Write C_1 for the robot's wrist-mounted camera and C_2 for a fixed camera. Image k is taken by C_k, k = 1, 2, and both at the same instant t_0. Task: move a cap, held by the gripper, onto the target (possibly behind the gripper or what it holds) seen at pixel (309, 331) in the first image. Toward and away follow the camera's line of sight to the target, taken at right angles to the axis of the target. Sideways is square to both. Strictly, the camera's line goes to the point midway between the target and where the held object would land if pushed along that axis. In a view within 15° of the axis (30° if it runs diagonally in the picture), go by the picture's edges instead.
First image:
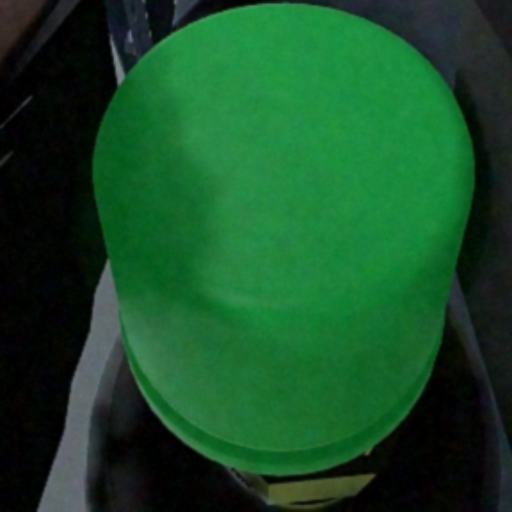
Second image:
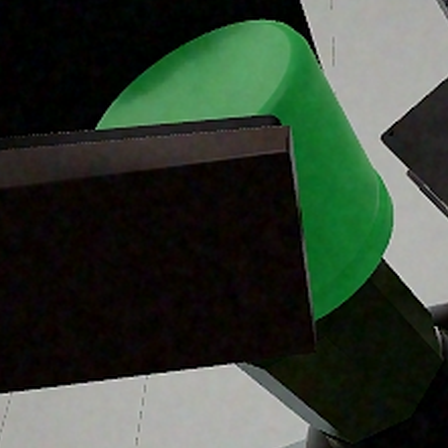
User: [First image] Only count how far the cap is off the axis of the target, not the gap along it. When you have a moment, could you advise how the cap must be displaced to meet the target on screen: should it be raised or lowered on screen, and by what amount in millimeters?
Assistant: Lowered, 3 mm
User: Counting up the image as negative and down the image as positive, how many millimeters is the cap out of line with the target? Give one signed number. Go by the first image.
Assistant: -3 mm
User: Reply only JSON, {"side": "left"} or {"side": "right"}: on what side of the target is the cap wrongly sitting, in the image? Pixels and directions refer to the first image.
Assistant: {"side": "left"}
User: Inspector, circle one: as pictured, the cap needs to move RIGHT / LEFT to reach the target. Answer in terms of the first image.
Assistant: Right
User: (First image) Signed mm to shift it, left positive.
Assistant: -3 mm
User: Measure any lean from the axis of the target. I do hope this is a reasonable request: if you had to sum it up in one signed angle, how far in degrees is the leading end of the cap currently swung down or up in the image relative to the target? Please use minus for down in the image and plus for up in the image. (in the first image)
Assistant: -10°
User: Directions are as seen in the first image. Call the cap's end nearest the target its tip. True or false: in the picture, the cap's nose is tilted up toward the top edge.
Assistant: False
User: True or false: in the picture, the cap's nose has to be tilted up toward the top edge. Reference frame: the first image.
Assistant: True
